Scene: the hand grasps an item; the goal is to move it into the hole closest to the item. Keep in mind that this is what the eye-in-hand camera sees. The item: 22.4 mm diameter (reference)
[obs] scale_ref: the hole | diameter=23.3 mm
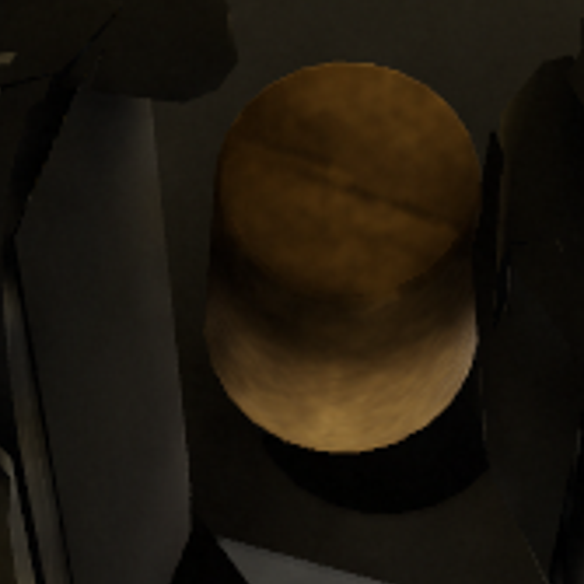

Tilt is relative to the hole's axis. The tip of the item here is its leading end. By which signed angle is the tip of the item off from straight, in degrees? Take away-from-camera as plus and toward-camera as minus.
+10.6°
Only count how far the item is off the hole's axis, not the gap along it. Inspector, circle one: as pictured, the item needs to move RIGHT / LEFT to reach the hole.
Right
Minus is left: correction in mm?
3.7 mm
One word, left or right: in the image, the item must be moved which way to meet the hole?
right
